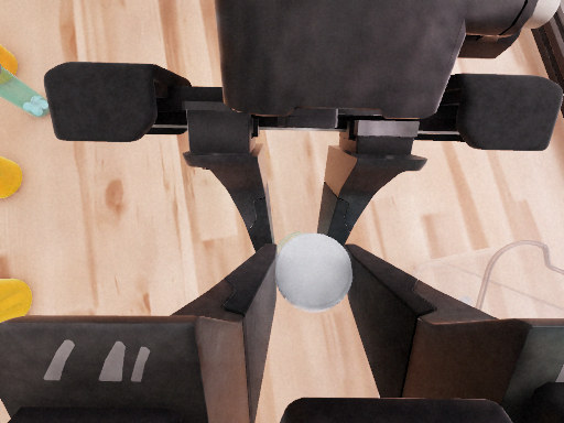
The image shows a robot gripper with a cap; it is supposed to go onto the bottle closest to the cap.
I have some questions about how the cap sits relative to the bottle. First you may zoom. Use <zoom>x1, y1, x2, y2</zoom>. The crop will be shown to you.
<zoom>250, 200, 390, 340</zoom>
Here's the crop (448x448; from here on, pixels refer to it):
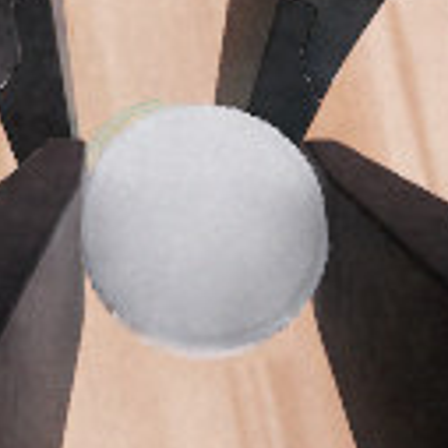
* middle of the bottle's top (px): (177, 196)
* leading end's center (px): (199, 234)
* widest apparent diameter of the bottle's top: 194 px
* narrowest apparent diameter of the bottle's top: 186 px
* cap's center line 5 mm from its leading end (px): (202, 223)
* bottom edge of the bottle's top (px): (179, 295)
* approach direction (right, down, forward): [-0.05, 0.16, 0.99]
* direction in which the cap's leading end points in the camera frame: [0.03, 0.43, 0.90]
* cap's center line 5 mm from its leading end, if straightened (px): (206, 237)
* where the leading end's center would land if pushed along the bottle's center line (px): (188, 230)
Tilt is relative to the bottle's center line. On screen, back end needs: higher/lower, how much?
Lower, 16°
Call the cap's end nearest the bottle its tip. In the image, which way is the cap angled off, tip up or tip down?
Tip down
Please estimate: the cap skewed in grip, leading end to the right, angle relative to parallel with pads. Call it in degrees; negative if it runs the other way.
0
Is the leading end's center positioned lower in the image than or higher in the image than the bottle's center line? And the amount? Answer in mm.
lower, 4.0 mm
